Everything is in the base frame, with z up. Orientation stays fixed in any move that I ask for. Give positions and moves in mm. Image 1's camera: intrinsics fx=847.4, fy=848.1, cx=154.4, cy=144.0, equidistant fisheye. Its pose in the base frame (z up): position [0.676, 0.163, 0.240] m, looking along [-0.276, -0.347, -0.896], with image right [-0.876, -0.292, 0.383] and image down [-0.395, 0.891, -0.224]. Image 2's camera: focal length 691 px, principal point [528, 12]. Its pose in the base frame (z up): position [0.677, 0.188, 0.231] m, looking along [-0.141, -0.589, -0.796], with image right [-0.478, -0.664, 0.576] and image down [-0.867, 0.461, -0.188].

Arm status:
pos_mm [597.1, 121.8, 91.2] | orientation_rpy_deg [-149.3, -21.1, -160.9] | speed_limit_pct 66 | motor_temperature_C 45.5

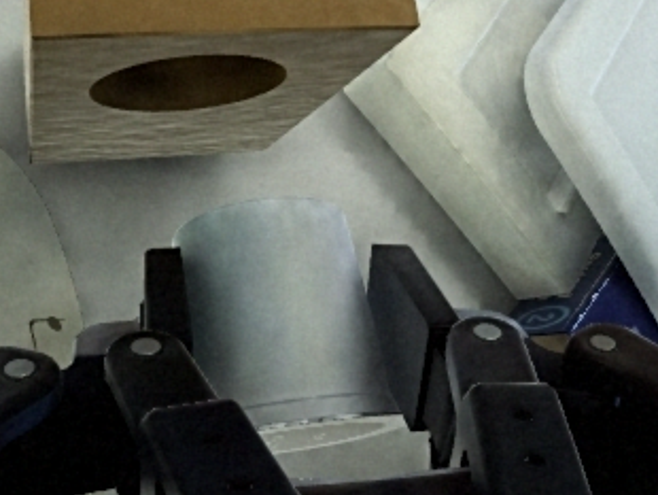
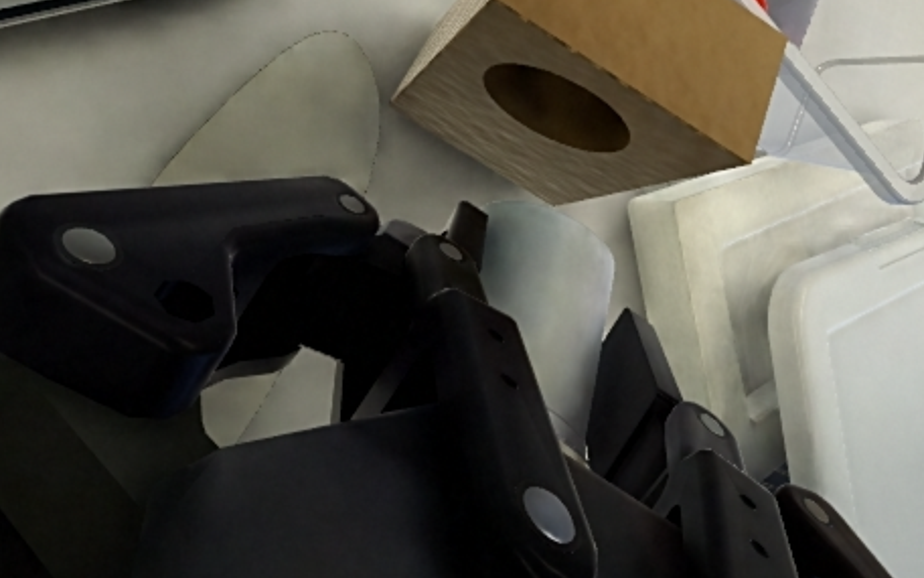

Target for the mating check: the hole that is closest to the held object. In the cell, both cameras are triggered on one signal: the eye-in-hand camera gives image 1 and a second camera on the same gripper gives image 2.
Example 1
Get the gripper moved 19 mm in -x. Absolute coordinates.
[578.1, 121.8, 91.2]
